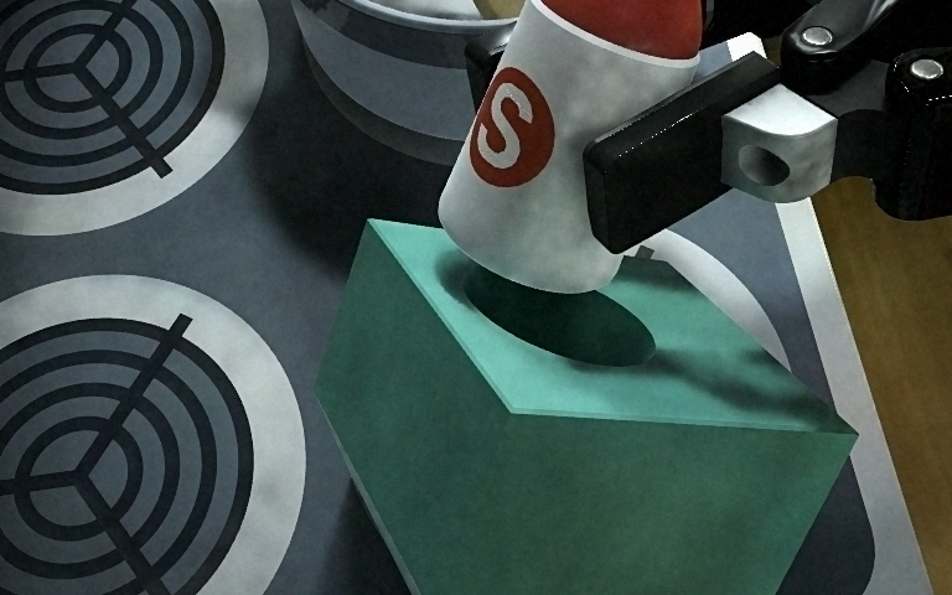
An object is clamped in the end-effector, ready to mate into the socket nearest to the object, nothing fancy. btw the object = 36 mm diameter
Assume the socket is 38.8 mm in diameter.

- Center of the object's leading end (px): (524, 244)
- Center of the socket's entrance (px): (559, 312)
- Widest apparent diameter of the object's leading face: 187 px
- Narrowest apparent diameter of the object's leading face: 80 px
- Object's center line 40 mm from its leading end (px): (604, 51)
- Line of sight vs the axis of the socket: 68.5°
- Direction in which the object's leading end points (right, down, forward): [-0.33, 0.82, 0.48]
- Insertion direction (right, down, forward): [-0.32, 0.87, 0.38]
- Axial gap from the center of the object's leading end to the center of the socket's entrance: 0.95 cm
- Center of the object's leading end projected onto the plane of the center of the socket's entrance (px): (508, 287)
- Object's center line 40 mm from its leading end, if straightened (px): (599, 43)
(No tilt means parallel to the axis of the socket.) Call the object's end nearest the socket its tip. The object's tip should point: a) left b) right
b
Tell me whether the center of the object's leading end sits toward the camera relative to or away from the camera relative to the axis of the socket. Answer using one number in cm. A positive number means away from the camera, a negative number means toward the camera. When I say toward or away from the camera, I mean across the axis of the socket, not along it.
0.22
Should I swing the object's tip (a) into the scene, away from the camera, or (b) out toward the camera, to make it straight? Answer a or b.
b
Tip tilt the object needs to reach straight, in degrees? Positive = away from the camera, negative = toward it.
-6.3°
